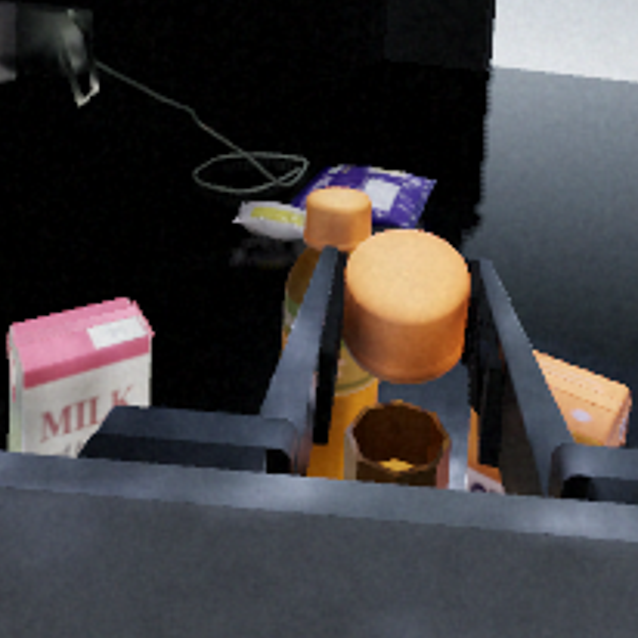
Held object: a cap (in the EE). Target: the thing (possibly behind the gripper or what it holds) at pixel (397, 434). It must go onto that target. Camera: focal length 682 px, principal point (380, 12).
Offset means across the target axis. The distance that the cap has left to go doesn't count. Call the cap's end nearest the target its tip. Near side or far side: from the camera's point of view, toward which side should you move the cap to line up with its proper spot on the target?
Near side
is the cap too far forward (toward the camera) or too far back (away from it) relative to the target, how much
too far back, 6.8 mm
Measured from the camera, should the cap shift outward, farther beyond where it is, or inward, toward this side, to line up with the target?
Inward
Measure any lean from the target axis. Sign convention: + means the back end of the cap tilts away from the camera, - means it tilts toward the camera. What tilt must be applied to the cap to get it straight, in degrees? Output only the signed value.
+19
